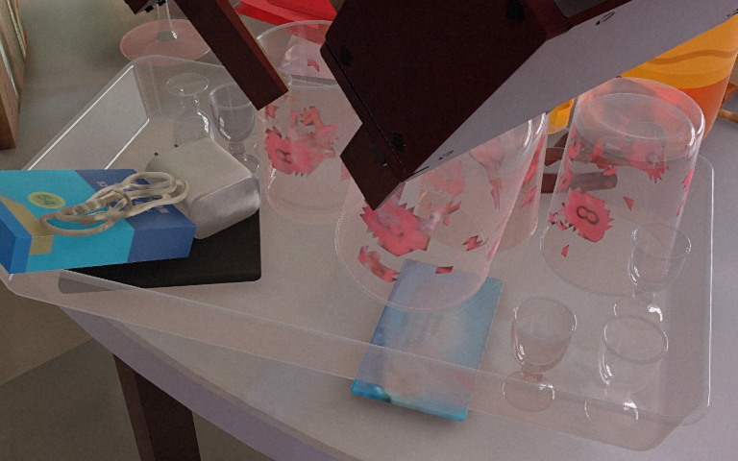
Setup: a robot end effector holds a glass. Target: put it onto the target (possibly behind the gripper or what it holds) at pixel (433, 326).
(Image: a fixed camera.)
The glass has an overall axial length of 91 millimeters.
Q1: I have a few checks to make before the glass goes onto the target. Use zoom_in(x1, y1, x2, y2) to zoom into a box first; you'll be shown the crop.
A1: zoom_in(180, 11, 630, 461)
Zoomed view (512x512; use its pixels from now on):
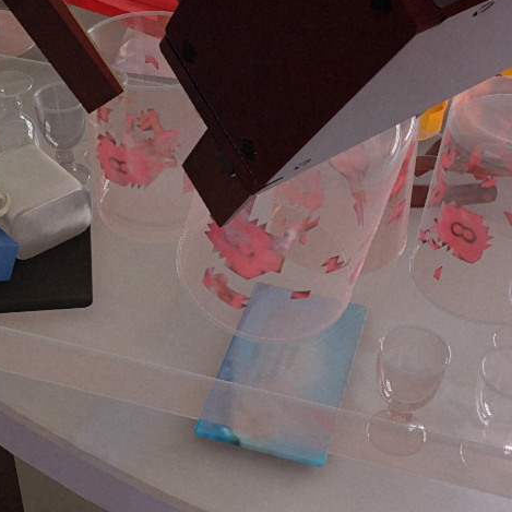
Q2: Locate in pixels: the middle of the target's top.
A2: (288, 358)
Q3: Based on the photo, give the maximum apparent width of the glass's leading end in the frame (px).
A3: 180
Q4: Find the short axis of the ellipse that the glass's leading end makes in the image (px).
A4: 142
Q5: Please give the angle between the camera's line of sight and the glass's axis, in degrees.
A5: 37.9
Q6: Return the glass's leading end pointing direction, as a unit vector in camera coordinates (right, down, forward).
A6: [-0.17, 0.59, 0.79]
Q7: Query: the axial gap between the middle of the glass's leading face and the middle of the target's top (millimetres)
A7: 61
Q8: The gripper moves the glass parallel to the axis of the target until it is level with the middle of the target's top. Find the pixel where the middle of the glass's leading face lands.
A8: (257, 376)
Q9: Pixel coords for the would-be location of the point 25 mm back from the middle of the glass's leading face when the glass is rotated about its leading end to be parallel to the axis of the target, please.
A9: (268, 215)
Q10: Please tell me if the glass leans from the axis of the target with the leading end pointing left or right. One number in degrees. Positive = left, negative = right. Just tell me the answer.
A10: 9.8
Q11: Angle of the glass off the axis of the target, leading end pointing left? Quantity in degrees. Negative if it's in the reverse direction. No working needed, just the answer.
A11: 9.8
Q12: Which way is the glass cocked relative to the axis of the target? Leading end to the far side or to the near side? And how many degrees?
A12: 10.9° to the far side
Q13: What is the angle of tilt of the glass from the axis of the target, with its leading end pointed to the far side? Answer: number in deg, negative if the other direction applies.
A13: 10.9
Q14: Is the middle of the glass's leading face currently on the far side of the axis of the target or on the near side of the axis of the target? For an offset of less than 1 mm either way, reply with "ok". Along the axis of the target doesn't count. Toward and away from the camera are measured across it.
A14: Near side
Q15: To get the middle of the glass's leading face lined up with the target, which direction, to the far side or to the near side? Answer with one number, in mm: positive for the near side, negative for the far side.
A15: -11
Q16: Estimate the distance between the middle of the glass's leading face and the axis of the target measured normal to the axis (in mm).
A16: 17
